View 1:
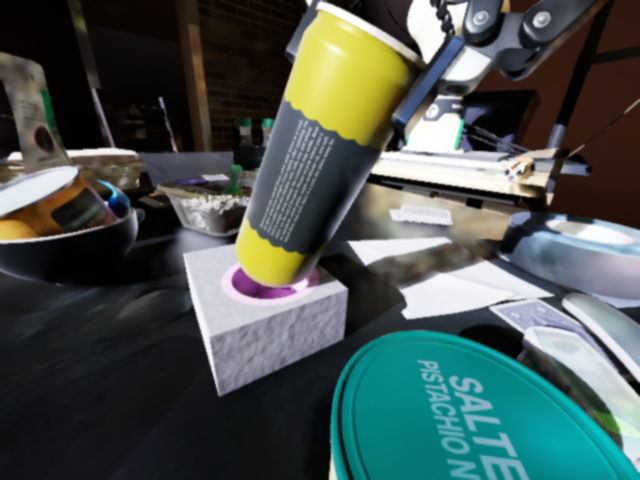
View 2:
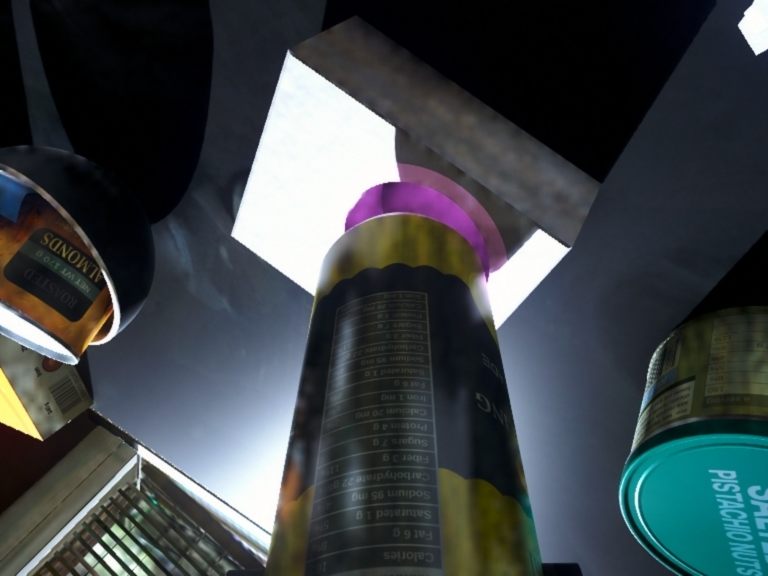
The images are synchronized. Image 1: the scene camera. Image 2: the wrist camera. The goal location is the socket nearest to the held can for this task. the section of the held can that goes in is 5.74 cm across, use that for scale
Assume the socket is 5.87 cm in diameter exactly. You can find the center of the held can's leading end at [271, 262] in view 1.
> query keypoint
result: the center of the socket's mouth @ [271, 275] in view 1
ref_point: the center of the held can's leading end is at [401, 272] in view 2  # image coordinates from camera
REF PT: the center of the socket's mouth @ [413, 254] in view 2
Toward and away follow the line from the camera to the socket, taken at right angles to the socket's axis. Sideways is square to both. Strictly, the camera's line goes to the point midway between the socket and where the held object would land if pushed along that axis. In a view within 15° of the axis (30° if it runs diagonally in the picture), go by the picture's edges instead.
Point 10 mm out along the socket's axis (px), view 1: [271, 264]
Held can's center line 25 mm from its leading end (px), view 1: [283, 237]
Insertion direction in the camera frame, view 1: [-0.04, 0.92, 0.40]
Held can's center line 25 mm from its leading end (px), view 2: [401, 316]
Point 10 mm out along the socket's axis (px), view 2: [401, 268]
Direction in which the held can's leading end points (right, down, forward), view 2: [0.02, -0.59, 0.81]
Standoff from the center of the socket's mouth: 12 mm
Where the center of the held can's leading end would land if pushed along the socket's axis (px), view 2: [415, 255]
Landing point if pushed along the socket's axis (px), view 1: [272, 276]
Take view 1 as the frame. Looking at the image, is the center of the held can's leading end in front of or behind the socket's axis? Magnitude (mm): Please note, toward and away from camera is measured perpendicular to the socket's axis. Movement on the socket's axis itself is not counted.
In front, 1 mm
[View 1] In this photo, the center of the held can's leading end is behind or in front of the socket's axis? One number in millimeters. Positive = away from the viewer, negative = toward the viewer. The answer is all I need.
-1
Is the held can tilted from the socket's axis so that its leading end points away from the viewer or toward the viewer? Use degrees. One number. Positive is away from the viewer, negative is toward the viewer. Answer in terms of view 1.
+17
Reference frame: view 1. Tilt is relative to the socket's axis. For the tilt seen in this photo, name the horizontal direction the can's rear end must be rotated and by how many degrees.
Left, 20°
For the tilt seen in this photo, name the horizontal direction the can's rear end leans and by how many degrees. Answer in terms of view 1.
Right, 20°
